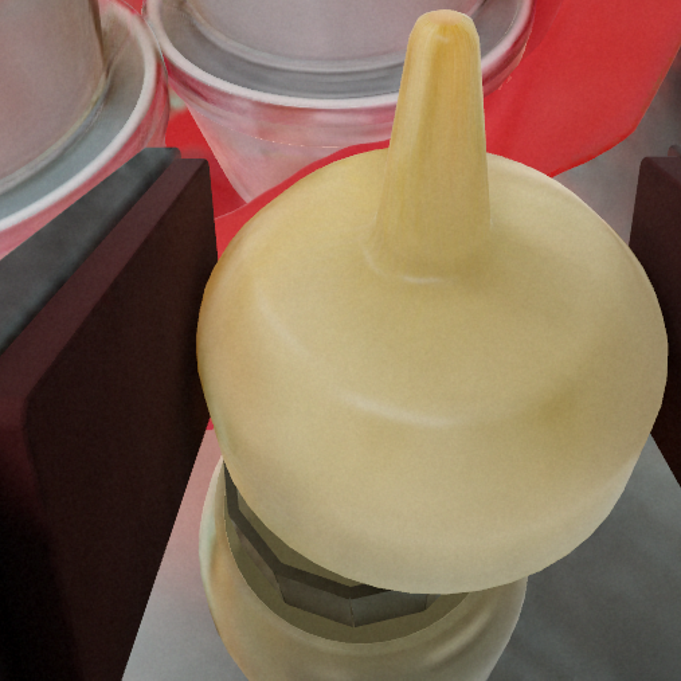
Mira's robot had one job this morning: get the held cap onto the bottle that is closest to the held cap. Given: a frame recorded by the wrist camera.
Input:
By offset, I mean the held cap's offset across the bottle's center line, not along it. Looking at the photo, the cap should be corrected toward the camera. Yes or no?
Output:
No
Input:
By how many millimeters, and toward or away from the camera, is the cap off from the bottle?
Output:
4.0 mm toward the camera.
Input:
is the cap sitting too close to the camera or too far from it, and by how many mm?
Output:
too close to the camera, 4.0 mm
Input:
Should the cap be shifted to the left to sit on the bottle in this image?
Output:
Yes
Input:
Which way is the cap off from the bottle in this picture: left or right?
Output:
right
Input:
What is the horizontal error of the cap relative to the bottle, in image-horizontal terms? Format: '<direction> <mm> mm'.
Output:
right 7.4 mm
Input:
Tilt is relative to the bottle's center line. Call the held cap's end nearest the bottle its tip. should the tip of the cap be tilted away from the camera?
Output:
yes
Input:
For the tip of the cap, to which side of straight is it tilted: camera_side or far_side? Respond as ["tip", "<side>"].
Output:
["tip", "camera_side"]
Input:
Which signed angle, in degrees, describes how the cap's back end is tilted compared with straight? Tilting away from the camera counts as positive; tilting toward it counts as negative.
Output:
+5°
